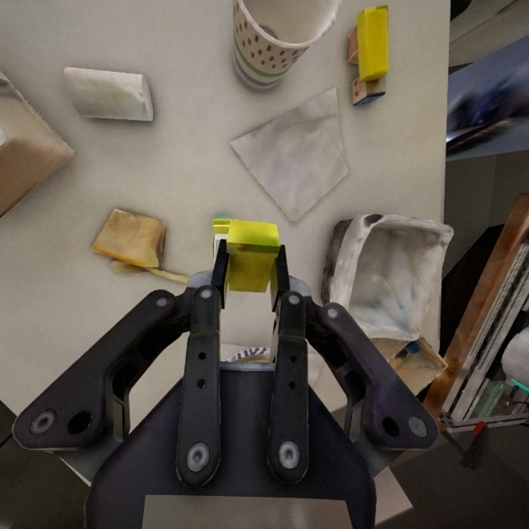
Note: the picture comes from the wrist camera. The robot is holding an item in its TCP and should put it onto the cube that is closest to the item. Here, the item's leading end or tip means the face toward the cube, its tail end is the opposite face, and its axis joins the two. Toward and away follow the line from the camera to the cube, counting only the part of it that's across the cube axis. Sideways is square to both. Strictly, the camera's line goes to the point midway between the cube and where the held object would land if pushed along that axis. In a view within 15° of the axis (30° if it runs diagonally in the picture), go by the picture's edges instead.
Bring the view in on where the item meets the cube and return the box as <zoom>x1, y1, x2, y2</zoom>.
<zoom>180, 190, 300, 310</zoom>
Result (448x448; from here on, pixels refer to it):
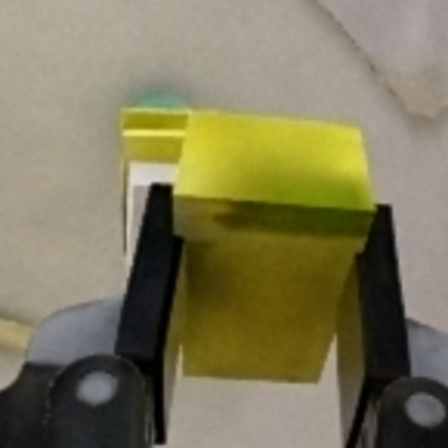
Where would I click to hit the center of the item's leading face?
(262, 262)
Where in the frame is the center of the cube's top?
(197, 254)
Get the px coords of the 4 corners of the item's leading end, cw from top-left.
(190, 109), (359, 125), (318, 382), (182, 373)
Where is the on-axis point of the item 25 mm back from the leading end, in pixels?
(259, 345)
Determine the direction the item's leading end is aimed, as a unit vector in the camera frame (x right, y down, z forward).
[-0.04, -0.58, 0.82]
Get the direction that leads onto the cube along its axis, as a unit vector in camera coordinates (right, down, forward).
[-0.23, -0.30, 0.93]
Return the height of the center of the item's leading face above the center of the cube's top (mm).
16.8 mm
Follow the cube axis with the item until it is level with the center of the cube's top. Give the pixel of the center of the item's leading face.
(248, 240)
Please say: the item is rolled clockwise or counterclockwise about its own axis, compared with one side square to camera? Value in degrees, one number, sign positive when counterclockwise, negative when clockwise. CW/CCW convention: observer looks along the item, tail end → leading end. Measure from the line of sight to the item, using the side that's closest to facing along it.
-3
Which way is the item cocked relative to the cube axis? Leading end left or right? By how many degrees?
Right, 16°
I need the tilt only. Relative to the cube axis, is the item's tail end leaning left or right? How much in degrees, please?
Left, 16°
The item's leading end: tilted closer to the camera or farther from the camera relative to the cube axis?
Closer
